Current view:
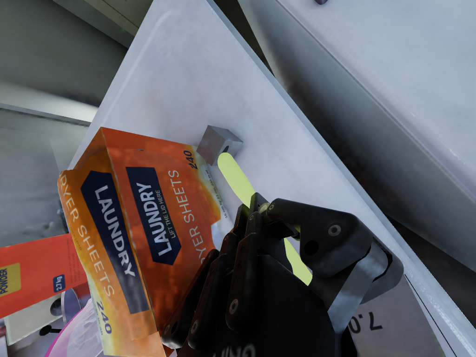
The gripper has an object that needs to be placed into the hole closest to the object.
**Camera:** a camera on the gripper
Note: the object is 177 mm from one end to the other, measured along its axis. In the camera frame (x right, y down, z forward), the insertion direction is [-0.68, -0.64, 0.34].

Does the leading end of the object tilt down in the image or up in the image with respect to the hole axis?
up
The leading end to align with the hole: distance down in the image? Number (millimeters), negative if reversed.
-3.3
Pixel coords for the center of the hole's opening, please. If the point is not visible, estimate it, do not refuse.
[223, 153]
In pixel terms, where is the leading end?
[220, 154]
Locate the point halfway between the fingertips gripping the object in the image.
[254, 206]
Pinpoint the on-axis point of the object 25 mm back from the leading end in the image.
[231, 171]
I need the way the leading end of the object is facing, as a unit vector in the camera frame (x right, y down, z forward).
[-0.52, -0.80, 0.31]
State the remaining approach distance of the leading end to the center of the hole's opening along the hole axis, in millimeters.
1.7 mm
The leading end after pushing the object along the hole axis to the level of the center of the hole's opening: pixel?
[219, 153]
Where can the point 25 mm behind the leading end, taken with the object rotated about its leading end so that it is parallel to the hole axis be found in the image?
[235, 168]
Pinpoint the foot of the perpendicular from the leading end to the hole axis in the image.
[224, 154]
